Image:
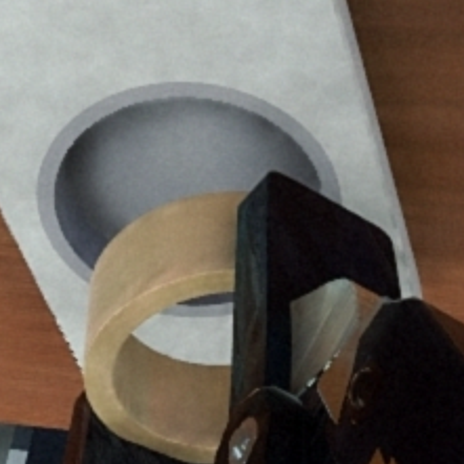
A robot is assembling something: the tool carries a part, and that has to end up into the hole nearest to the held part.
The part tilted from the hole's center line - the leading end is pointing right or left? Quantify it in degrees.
left, 6.1°
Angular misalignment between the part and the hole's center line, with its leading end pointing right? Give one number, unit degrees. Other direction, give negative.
-6.1
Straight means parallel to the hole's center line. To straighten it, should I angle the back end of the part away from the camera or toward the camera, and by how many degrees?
Toward the camera, 1.9 degrees
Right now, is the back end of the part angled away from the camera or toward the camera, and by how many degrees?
Away from the camera, 1.9 degrees
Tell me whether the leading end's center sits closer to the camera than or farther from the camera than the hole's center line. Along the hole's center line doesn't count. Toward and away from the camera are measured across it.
closer
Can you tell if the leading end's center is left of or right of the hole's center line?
right
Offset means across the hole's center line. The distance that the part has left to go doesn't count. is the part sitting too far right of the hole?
yes
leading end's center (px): (226, 290)
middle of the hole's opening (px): (188, 208)
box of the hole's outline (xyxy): [54, 97, 324, 305]
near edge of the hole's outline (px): (197, 97)
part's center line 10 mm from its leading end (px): (230, 344)
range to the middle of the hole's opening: 17.3 cm
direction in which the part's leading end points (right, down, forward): [-0.07, -0.52, 0.85]
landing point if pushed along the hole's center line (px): (231, 206)
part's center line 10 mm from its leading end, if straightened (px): (222, 342)
